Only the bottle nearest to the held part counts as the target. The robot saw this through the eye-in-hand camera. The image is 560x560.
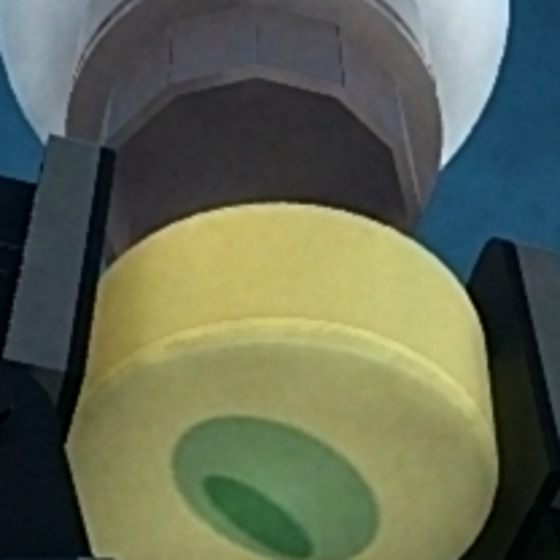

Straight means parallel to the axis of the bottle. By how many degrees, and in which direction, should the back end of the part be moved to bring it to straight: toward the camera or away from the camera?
8°, toward the camera
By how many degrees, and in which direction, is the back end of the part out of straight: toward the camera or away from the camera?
8°, away from the camera
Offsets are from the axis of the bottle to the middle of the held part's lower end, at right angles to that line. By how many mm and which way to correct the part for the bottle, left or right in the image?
2.2 mm left
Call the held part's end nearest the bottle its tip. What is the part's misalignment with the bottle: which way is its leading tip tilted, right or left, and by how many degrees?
Right, 2 degrees
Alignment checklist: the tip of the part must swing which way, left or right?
left
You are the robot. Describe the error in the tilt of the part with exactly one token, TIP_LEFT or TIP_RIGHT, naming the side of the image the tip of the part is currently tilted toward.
TIP_RIGHT
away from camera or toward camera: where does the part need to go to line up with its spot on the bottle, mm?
toward camera, 6.1 mm
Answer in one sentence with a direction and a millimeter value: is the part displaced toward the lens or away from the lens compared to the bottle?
It is displaced 6.1 mm away from the lens.
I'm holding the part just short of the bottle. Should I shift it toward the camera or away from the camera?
I should shift it toward the camera.
